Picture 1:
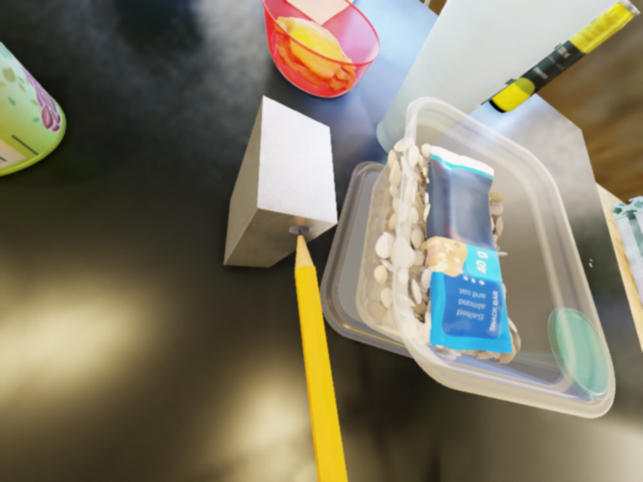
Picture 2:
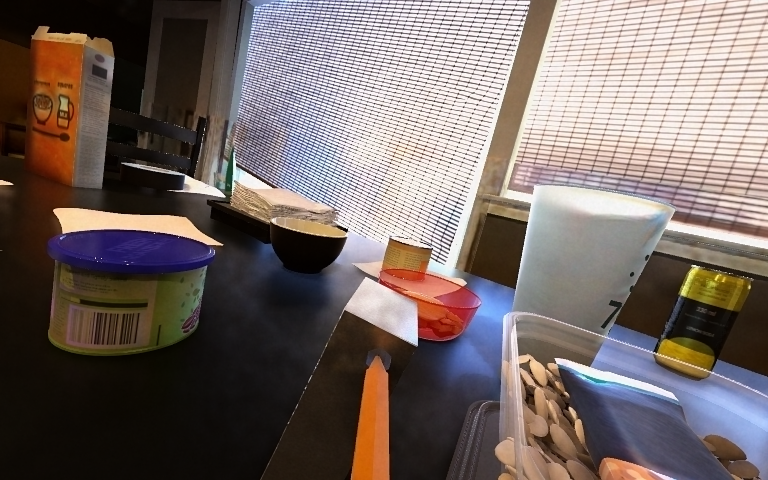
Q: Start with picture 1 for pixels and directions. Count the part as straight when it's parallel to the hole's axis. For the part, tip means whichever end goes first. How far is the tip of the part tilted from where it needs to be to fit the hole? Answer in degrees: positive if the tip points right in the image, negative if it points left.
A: -6°

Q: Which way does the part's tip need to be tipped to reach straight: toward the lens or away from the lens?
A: Toward the lens, by 3°.

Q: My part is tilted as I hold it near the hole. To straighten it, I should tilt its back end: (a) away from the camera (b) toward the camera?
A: a

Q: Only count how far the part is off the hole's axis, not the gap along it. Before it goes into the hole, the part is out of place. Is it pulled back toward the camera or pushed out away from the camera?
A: Pulled back

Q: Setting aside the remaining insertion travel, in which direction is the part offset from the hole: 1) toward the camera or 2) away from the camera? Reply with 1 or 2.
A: 1

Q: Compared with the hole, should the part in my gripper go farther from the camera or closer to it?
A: It should go farther from the camera.
